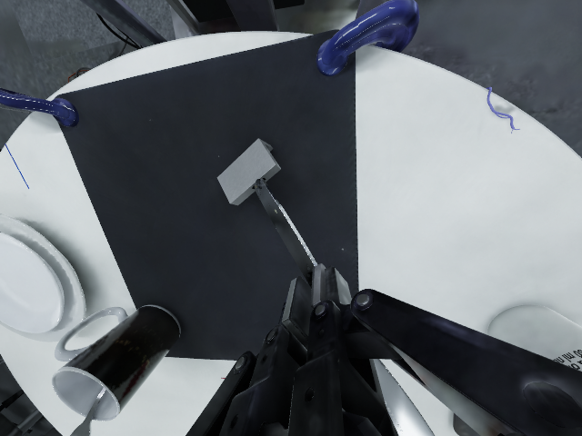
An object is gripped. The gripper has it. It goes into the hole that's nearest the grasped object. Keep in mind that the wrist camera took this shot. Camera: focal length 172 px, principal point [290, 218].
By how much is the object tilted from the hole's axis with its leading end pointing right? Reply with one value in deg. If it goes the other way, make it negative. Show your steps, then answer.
Leading end at [257, 181]
50 mm back along its center line: [285, 228]
If it were straight, that would be at [285, 229]
The difference has a component of 0.8 px right
At about 1.3 px/mm, that's 0.8 / 1.3 = 0.6 mm
Its tail end leans asin(0.6 / 50) = 1° that way, so its leading end points left
Final answer: -1
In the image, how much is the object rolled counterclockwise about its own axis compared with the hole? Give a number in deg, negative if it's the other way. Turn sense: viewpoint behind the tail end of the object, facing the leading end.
23
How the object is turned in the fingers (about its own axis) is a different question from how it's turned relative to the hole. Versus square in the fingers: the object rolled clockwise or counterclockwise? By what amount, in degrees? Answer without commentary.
21° counterclockwise
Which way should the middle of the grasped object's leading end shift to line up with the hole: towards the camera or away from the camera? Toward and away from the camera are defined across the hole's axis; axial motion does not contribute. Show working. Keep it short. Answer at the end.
Leading end at [257, 181], hole at [258, 183]
Gap along the axis ≈ 1.4 mm
Pushed straight in, it lands at [256, 180]
Its miss has a component of 4.3 px towards the camera
Scale that way ≈ 0.65 px/mm
Offset = 4.3 / 0.65 = 6.6 mm
Final answer: Away
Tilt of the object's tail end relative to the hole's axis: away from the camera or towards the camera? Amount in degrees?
1° towards
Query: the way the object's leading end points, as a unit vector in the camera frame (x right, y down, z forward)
[-0.51, -0.80, 0.33]
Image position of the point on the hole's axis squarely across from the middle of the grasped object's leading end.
[259, 184]
